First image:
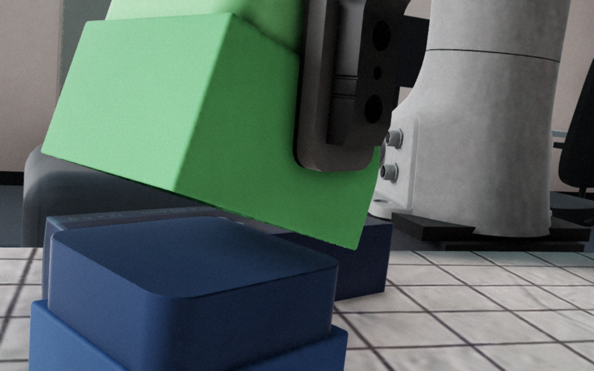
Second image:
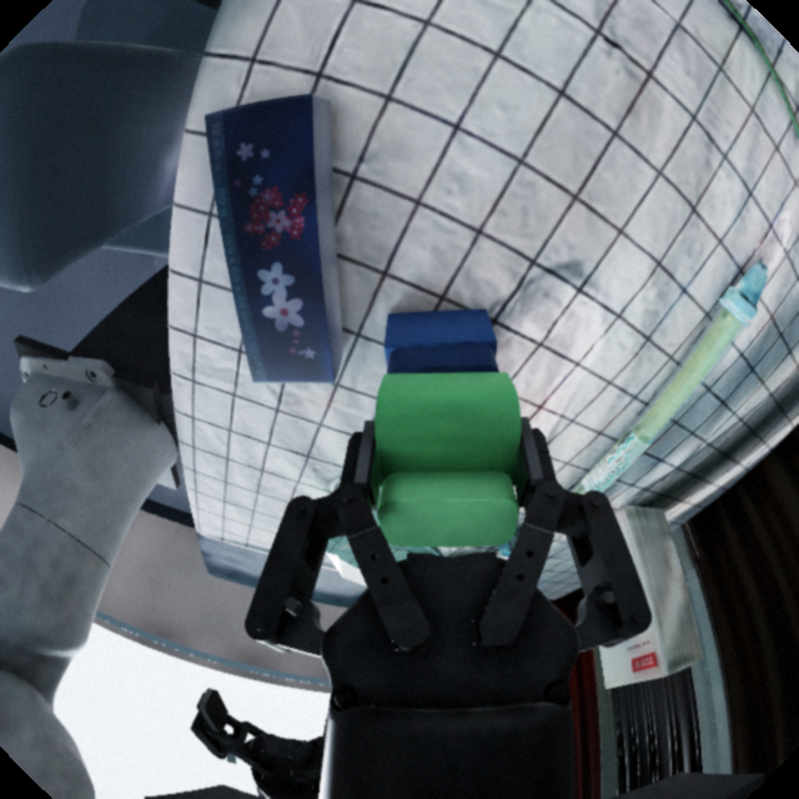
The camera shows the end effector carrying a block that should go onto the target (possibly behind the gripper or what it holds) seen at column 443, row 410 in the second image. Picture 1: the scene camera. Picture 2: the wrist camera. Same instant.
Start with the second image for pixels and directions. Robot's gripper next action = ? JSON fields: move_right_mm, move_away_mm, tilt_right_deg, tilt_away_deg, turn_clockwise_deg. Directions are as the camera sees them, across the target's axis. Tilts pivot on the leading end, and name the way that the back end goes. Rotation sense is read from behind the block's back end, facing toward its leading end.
{"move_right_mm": -0.4, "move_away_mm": -0.9, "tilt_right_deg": 1, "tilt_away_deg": 18, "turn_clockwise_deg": -1}
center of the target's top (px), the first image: (197, 247)
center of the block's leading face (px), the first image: (199, 202)
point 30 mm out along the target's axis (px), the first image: (206, 137)
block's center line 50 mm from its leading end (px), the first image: (256, 26)
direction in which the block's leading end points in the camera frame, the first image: [-0.30, 0.95, -0.08]
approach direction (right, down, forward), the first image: [-0.11, 0.98, 0.16]
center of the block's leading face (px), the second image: (446, 427)
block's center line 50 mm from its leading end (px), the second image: (449, 486)
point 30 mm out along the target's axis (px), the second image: (447, 452)
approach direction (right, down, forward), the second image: [0.03, -0.67, 0.74]
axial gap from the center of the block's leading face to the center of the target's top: 13 mm
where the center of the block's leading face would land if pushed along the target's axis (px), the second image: (444, 411)
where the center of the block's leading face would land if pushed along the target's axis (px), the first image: (195, 248)
